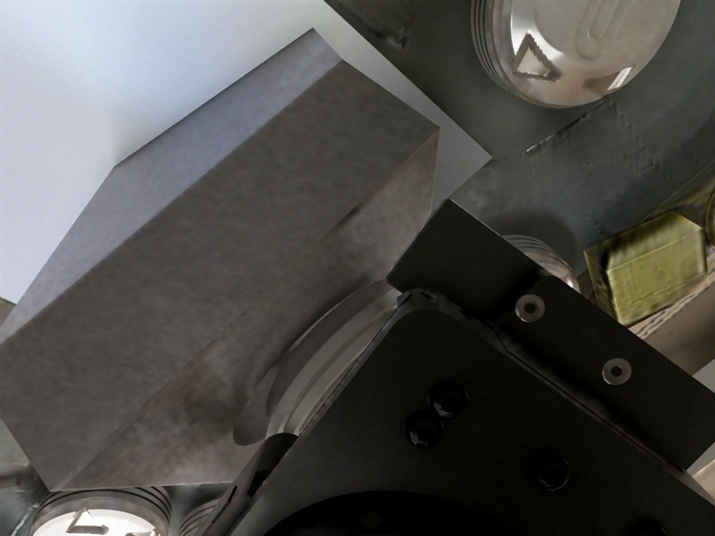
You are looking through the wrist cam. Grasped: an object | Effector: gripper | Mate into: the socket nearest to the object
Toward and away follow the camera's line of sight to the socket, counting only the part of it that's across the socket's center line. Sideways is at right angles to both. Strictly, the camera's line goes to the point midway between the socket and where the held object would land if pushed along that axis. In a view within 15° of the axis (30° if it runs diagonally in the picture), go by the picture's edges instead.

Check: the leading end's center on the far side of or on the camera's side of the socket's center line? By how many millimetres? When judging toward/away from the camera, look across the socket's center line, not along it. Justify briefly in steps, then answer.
Leading end at (345, 353), socket at (321, 363)
Gap along the axis ≈ 6.8 mm
Pushed straight in, it lands at (332, 341)
Its miss has a component of 7.4 px towards the camera
Scale that way ≈ 0.68 px/mm
Offset = 7.4 / 0.68 = 10.9 mm
So: 10.9 mm to the camera's side
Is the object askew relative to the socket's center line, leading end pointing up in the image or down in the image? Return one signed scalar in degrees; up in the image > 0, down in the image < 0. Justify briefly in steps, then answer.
Leading end at (345, 353)
10 mm back along its center line: (364, 372)
If it were straight, that would be at (365, 372)
The difference has a component of 0.8 px down in the image
At about 2.83 px/mm, that's 0.8 / 2.83 = 0.3 mm
Its tail end leans asin(0.3 / 10) = 2° that way, so its leading end points up in the image
So: 2
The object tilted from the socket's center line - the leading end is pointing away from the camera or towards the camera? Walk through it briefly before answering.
Leading end at (345, 353)
10 mm back along its center line: (364, 372)
If it were straight, that would be at (365, 372)
The difference has a component of 0.7 px towards the camera
At about 0.5 px/mm, that's 0.7 / 0.5 = 1.4 mm
Its tail end leans asin(1.4 / 10) = 8° that way, so its leading end points away from the camera
So: away
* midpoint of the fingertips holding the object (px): (388, 386)
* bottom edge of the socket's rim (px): (242, 445)
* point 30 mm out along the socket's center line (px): (377, 419)
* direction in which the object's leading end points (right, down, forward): [-0.67, -0.60, 0.45]
